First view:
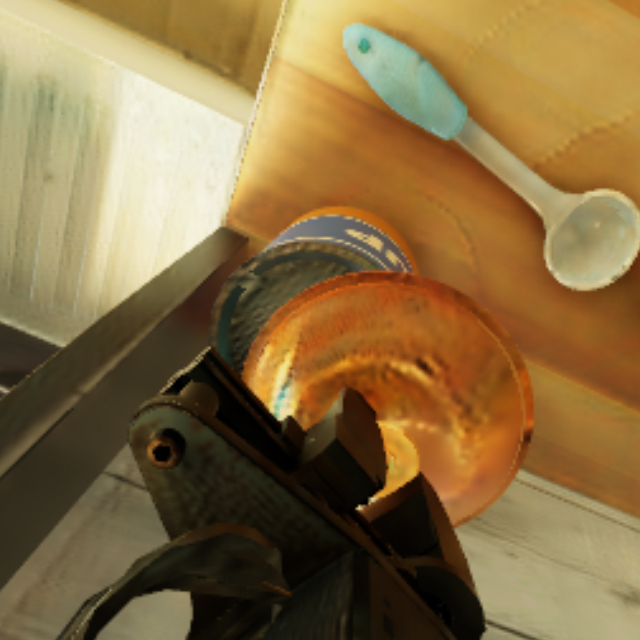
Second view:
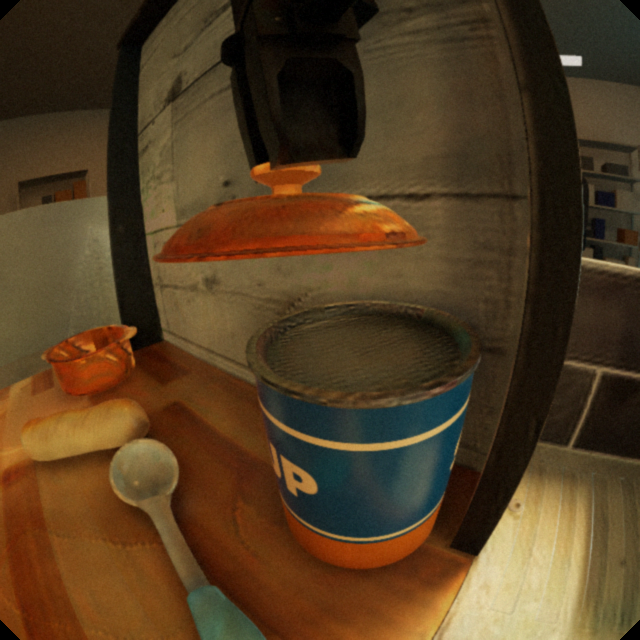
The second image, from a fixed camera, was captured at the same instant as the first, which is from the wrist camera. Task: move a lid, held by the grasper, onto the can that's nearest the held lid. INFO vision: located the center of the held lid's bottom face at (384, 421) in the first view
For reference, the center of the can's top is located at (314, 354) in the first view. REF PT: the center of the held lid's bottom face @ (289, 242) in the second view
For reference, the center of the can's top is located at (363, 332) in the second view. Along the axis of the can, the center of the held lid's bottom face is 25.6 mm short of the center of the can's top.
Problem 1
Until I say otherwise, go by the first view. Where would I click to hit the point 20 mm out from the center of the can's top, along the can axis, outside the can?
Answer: (304, 378)
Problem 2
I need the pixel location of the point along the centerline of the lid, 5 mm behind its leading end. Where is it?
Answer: (383, 429)
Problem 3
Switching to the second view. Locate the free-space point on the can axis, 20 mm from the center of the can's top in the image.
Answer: (361, 262)
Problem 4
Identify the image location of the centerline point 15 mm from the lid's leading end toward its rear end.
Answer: (286, 195)
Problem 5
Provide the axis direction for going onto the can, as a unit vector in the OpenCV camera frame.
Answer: [0.07, 0.94, 0.33]
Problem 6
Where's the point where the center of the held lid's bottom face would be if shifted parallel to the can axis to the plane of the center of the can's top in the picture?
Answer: (296, 318)
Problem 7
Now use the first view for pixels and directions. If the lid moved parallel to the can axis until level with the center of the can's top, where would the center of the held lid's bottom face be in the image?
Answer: (389, 387)
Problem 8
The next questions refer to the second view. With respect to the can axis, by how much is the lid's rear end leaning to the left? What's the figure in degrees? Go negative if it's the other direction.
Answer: -1
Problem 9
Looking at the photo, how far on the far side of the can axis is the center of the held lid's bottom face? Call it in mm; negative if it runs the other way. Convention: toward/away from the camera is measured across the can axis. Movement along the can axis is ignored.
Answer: +15.8
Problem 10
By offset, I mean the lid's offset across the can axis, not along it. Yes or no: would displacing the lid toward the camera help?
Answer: Yes
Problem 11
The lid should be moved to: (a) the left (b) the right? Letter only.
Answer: b
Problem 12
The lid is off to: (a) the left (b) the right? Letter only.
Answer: a
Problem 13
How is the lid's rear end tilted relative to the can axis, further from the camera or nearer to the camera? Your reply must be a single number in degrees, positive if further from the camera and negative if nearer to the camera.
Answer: +1
